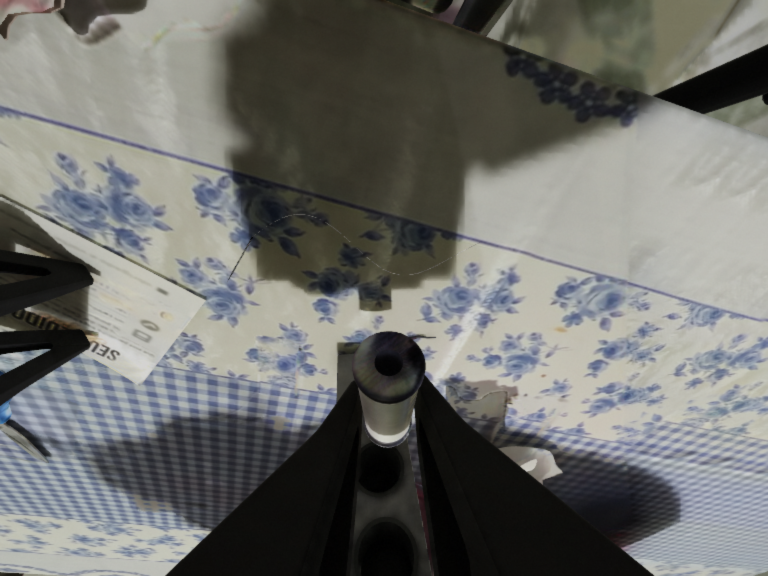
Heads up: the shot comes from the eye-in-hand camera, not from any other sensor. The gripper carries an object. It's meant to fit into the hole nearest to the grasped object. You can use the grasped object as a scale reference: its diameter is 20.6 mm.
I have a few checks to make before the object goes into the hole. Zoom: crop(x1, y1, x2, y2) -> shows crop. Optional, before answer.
crop(230, 220, 520, 510)
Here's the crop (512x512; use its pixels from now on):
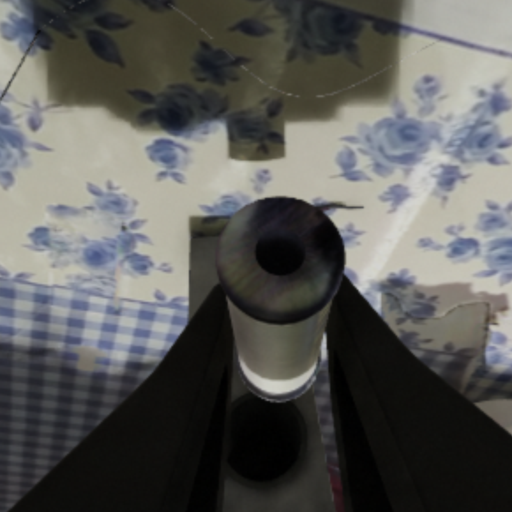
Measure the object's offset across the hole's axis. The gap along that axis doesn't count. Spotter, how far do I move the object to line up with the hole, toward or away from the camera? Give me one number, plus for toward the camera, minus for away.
+4.3 mm
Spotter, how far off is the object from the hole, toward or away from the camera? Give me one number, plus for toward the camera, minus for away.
-4.3 mm
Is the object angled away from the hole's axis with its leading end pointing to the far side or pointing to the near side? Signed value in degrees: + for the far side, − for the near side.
17.2
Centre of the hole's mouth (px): (261,436)
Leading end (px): (278,355)
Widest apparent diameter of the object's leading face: 89 px
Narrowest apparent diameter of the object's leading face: 84 px
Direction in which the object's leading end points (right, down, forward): [0.00, 0.63, 0.78]
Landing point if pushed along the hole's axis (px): (278,419)
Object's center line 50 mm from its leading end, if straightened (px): (277,205)
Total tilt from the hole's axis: 17.2°
